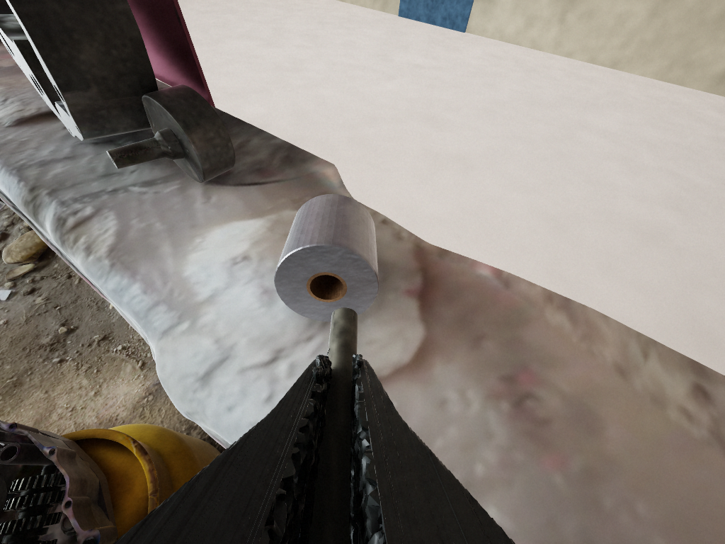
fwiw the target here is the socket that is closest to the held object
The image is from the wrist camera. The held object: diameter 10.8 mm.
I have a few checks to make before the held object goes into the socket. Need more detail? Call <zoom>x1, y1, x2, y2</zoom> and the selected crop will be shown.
<zoom>270, 270, 430, 430</zoom>
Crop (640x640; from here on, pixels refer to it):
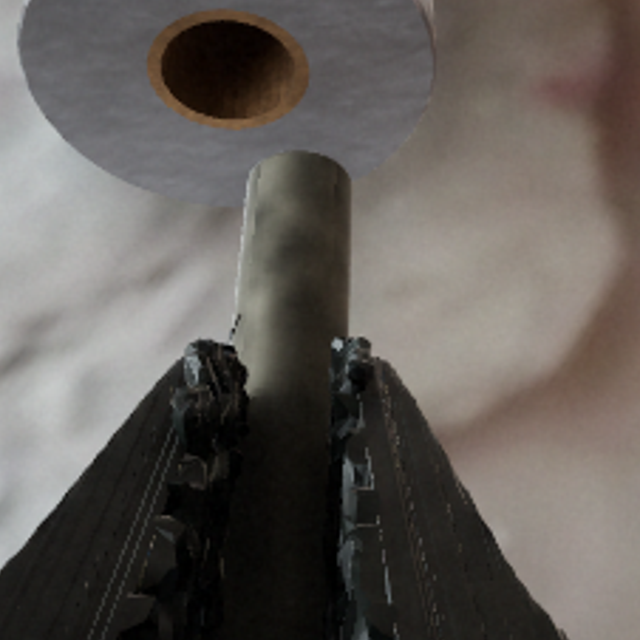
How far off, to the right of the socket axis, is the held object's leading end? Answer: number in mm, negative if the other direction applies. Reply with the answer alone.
+9.0
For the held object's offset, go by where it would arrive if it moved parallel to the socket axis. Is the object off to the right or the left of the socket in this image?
The right
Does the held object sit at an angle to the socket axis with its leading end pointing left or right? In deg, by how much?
0.0°
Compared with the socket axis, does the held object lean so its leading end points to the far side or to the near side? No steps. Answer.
Near side
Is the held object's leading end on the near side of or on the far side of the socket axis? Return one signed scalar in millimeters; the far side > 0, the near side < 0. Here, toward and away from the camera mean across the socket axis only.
+0.2
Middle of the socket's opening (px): (228, 71)
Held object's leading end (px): (300, 180)
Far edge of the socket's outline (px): (225, 119)
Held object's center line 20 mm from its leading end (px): (289, 353)
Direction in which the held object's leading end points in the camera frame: [0.01, -0.69, 0.73]
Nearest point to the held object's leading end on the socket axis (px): (214, 171)
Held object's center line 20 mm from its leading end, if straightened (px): (290, 344)
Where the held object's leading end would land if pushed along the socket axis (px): (306, 80)
